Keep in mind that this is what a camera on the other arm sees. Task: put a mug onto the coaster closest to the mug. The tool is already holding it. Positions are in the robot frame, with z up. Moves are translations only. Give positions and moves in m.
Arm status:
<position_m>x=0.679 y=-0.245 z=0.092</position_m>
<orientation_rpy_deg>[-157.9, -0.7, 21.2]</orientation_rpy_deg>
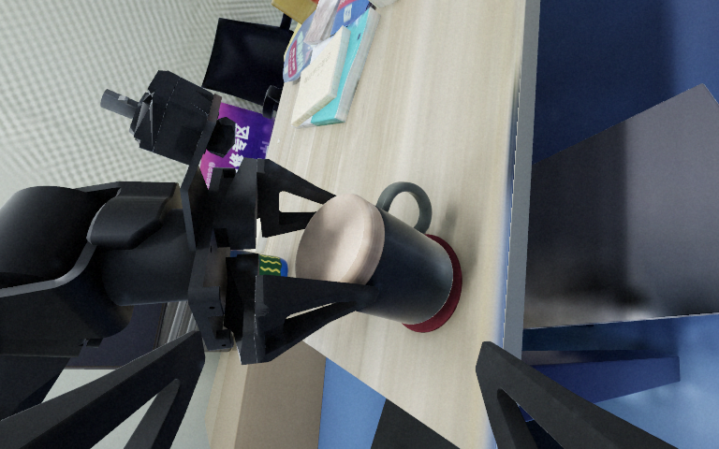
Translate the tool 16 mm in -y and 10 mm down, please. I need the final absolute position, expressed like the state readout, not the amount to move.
x=0.679 y=-0.261 z=0.082
